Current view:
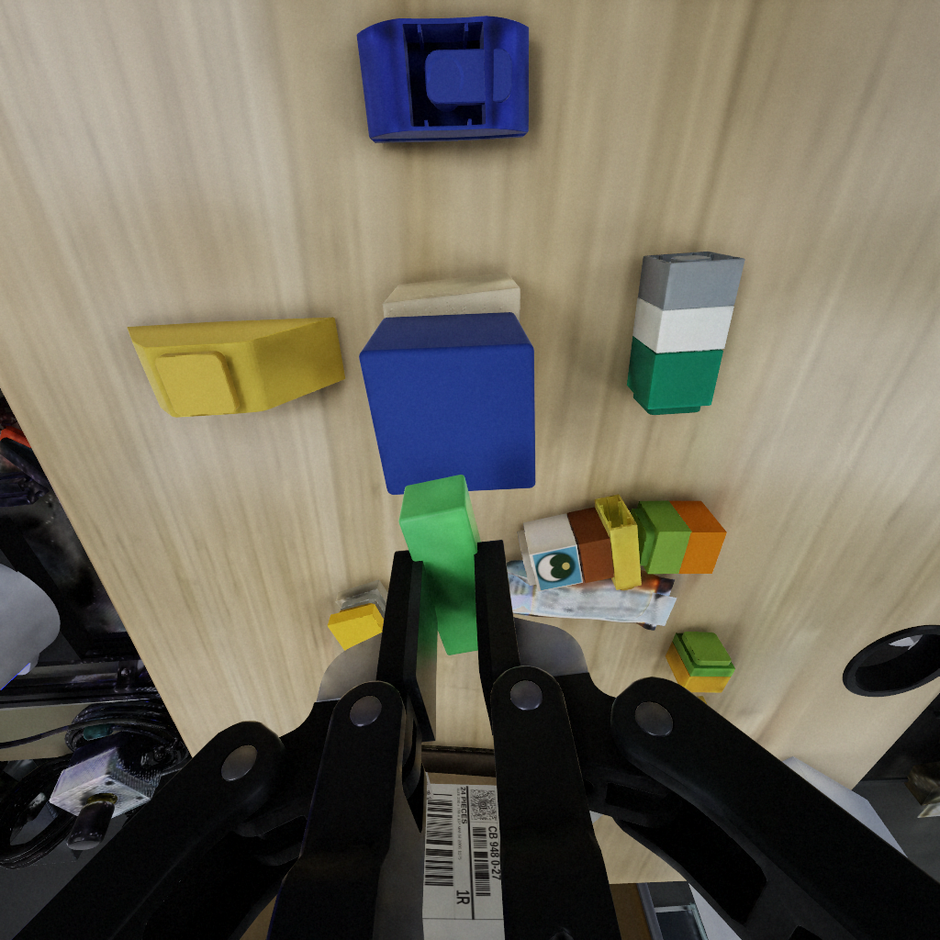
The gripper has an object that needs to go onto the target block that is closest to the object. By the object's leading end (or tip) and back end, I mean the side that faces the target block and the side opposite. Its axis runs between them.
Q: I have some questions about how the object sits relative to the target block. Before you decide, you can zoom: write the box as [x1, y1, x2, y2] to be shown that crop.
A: [320, 240, 720, 640]
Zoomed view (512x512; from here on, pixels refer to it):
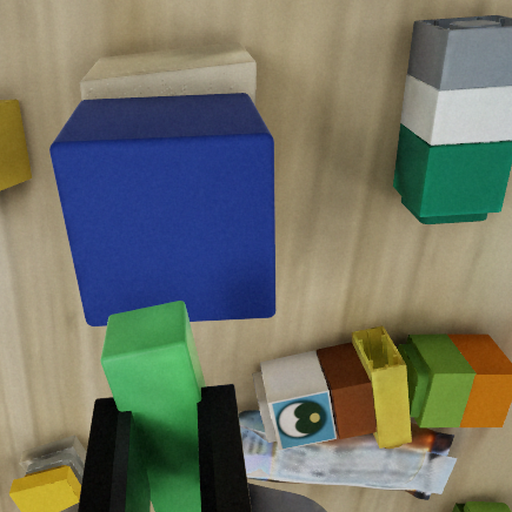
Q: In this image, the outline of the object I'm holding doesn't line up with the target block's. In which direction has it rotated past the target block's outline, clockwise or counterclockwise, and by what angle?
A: Counterclockwise, 7°.
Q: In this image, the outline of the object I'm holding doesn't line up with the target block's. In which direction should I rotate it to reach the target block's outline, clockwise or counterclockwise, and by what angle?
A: Clockwise, 7°.
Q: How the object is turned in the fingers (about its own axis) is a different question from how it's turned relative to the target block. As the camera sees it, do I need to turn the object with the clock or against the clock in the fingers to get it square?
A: with
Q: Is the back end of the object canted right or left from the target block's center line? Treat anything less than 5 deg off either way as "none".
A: none
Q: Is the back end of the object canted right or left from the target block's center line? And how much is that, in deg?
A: 0 deg
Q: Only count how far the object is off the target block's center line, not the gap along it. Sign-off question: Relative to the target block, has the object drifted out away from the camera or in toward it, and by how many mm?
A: Out away from the camera, 22 mm
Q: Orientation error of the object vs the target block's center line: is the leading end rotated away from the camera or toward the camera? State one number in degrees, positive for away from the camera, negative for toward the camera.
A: 0
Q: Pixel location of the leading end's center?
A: (172, 398)
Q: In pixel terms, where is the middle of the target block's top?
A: (172, 241)
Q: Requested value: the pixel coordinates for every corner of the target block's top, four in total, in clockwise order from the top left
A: (47, 147), (274, 125), (276, 319), (87, 337)
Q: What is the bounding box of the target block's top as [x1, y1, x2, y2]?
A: [47, 125, 276, 337]
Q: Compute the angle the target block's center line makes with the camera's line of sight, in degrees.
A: 25 deg
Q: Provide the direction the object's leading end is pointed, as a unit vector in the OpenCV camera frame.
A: [-0.04, -0.51, 0.86]
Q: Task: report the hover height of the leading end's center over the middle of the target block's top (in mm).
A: 34 mm
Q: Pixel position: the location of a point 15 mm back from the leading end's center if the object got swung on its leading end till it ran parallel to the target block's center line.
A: (173, 449)
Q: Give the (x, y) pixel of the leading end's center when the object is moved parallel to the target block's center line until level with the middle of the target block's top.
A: (171, 314)
